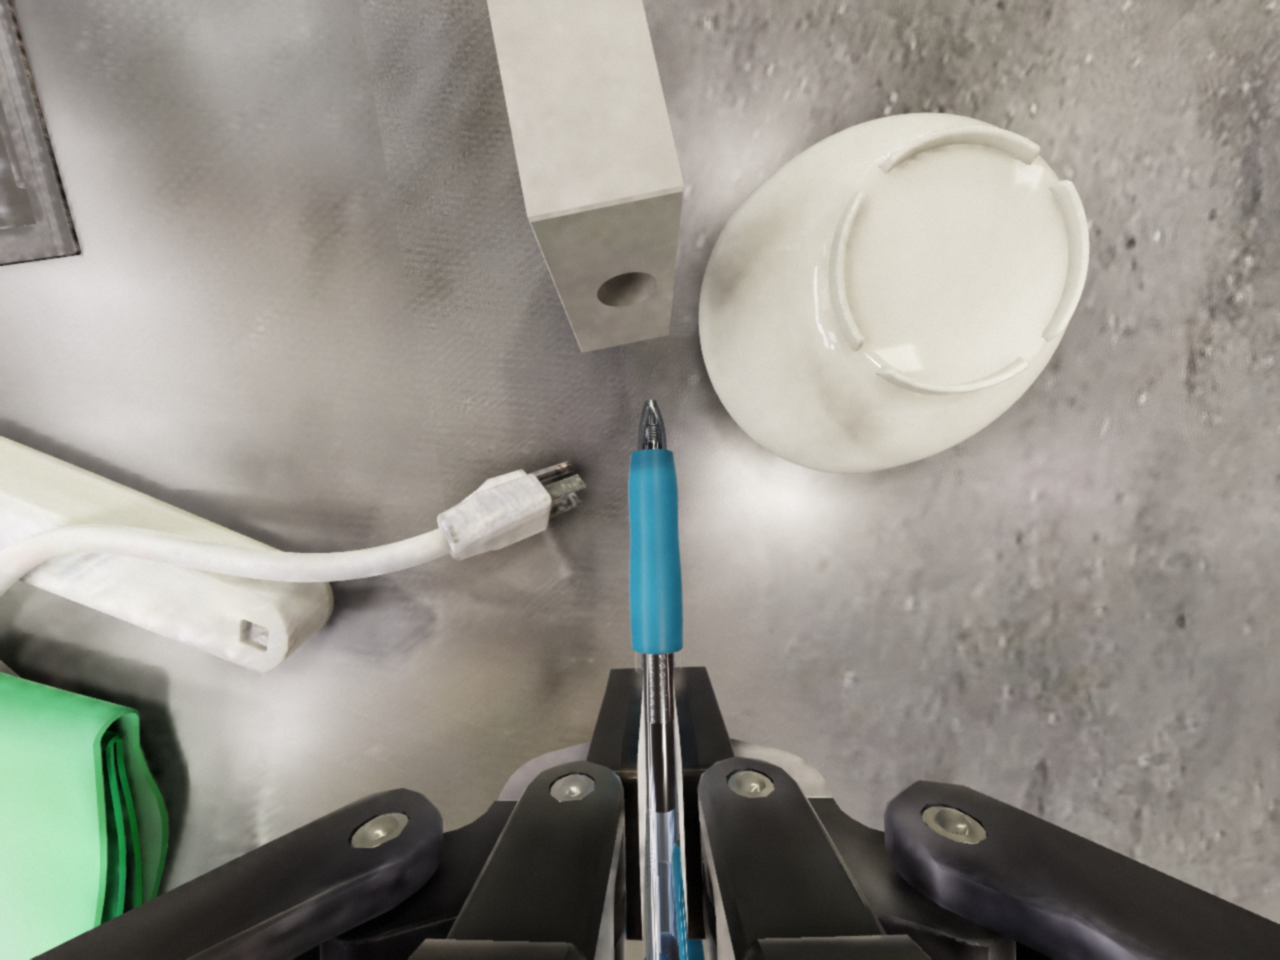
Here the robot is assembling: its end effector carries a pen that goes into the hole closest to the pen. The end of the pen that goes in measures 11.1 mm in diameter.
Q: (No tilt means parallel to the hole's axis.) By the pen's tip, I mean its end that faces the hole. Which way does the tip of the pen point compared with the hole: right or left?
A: Right
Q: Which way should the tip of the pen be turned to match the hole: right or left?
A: Left
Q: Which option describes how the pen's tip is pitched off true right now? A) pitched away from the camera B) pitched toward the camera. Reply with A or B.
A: A
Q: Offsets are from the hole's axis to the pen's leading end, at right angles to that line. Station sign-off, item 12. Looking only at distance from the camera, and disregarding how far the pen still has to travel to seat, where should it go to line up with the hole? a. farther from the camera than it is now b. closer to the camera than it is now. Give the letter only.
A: a
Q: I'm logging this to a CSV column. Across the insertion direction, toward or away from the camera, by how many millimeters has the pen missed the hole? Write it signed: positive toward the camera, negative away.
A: 3.1
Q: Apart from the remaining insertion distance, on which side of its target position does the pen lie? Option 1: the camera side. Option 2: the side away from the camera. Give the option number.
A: 1
